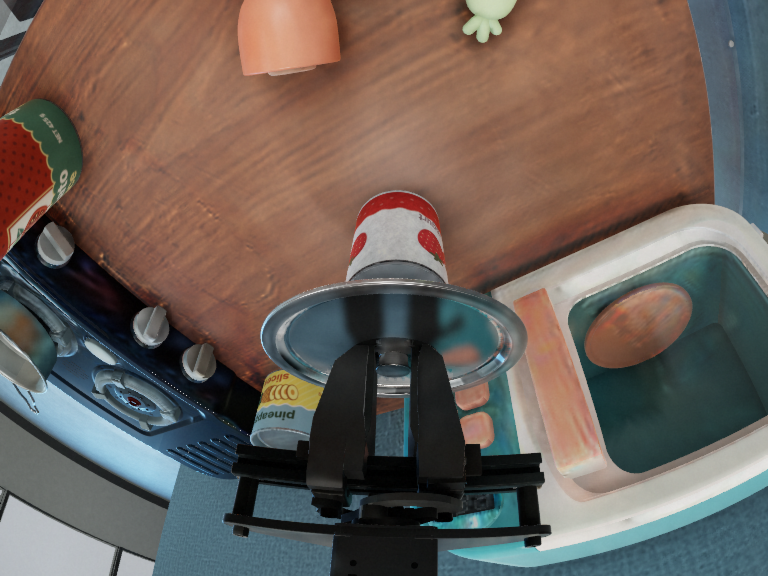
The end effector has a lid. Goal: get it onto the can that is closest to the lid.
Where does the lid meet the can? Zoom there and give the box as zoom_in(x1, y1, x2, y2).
zoom_in(270, 220, 570, 520)
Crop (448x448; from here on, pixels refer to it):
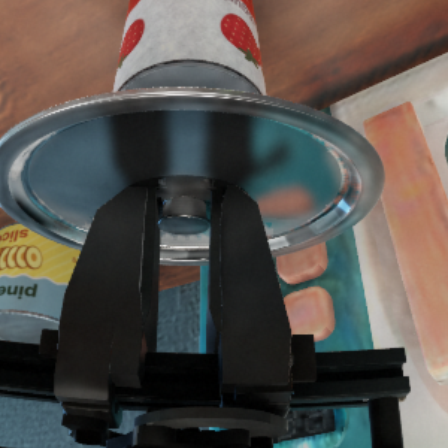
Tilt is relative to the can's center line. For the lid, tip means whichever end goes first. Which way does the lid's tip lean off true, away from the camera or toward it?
Toward
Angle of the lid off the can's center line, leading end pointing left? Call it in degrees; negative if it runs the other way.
0
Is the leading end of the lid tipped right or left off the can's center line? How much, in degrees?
0°
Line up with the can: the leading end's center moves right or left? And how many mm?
1 mm right
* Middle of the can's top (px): [189, 127]
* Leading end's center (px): [185, 191]
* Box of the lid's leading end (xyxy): [17, 97, 353, 247]
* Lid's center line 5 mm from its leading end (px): [184, 209]
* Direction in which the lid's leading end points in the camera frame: [0.03, -0.83, 0.56]
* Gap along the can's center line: 23 mm
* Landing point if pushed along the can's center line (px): [186, 127]
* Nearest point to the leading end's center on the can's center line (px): [187, 191]
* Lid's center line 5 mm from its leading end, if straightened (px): [184, 207]
